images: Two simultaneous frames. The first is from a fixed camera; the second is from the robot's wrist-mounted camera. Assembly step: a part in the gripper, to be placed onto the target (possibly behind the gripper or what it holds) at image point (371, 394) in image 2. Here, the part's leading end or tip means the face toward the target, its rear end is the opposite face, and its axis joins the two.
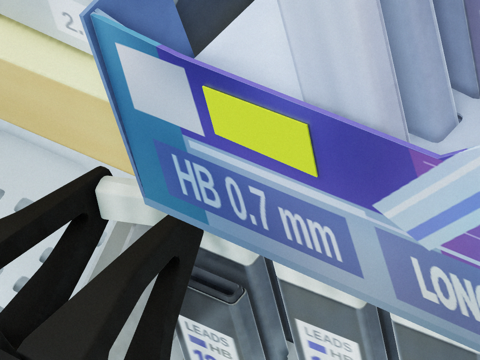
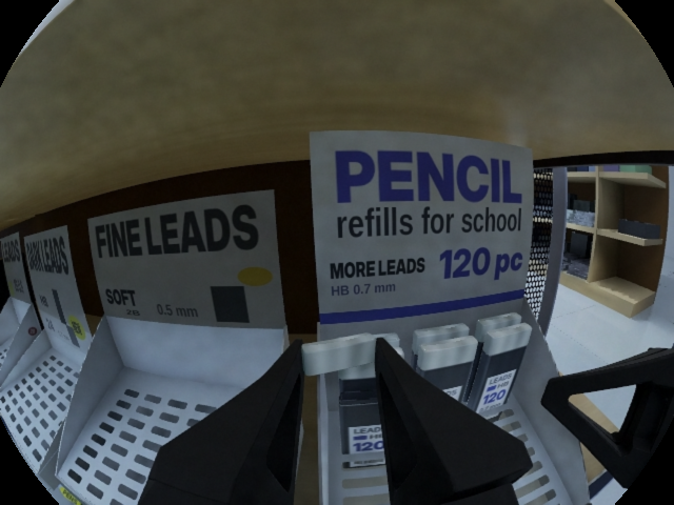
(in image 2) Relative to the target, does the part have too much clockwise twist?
No.
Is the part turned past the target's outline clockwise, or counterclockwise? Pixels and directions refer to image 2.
counterclockwise
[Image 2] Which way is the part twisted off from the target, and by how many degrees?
Counterclockwise, 18°
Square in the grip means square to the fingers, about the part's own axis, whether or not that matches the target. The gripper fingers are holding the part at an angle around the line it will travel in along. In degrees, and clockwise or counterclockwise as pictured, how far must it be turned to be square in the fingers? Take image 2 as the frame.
20 degrees, clockwise
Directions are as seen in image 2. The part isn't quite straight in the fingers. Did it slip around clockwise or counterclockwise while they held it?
It slipped around counterclockwise, 20 degrees.
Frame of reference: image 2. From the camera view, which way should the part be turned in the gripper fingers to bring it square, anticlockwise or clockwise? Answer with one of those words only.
clockwise
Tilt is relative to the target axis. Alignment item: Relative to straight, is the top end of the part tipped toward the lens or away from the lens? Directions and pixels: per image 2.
The top end is tipped 4° away from the lens.
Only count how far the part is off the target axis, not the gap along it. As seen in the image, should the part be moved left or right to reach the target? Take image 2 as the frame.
Right
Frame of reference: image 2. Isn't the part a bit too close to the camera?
Yes
